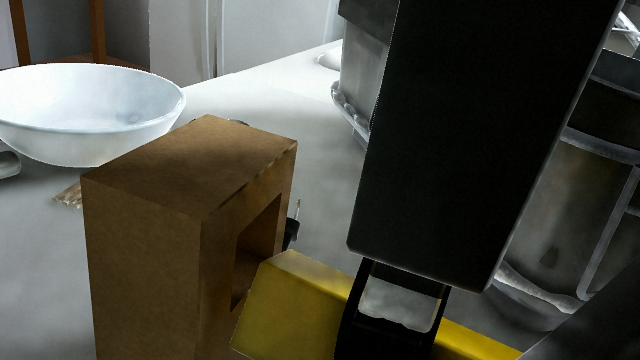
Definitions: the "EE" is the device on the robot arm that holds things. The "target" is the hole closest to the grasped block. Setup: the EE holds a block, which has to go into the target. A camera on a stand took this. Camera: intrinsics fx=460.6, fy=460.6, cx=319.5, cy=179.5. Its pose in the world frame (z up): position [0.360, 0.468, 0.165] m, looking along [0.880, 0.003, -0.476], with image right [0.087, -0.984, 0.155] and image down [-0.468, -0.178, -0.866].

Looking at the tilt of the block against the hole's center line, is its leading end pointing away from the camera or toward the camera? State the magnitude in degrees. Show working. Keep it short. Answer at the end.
If it were straight, the block would be seen about 74° from end-on
It's seen about 77° from end-on
Its tail end leans 77 - 74 = 3° away from the camera, so its leading end points toward the camera
Answer: Toward, 3 degrees

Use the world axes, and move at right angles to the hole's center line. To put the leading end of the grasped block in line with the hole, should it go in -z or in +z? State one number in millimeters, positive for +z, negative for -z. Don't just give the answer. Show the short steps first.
Move down in the image ≈ -12.2 mm, along [-0.65, 0.18, -0.73]
Move away from the camera ≈ 4.1 mm, along [0.71, -0.19, -0.68]
z: -12.2 × -0.73 + 4.1 × -0.68 = 6.1 mm
Answer: +6.1

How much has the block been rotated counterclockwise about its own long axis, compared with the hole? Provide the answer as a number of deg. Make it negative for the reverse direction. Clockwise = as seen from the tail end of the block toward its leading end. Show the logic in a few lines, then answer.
Across its leading end, its midline runs from (245, 332) to (275, 253)
Matched to the hole, that would run from (253, 323) to (268, 260)
So it's rolled about 25° clockwise
Answer: -25

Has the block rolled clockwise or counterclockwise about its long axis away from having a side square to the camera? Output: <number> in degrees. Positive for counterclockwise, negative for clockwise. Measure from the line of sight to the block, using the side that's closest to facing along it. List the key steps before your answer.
Across its leading end, its midline runs from (245, 332) to (275, 253)
Square to the camera, that would run from (240, 334) to (279, 253)
So it's rolled about 20° counterclockwise
Answer: +20

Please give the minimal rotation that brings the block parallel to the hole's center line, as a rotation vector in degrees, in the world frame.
[-4, 1, 1]

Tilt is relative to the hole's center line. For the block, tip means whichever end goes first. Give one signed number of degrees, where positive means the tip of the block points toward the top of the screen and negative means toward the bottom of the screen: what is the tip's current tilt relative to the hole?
4

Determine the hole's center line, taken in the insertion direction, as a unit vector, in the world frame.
[0.26, 0.96, 0.00]

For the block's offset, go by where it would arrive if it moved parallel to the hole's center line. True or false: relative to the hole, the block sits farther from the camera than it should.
False

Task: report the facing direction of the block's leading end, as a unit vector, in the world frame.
[0.28, 0.96, 0.08]
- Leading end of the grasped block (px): (260, 293)
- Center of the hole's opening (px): (257, 250)
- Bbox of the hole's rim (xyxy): [229, 191, 282, 314]
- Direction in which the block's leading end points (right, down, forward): [-0.91, -0.37, 0.21]
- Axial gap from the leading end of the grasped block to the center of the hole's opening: 7.7 mm
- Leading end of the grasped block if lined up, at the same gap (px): (278, 257)
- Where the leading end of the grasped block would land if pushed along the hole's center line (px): (238, 284)
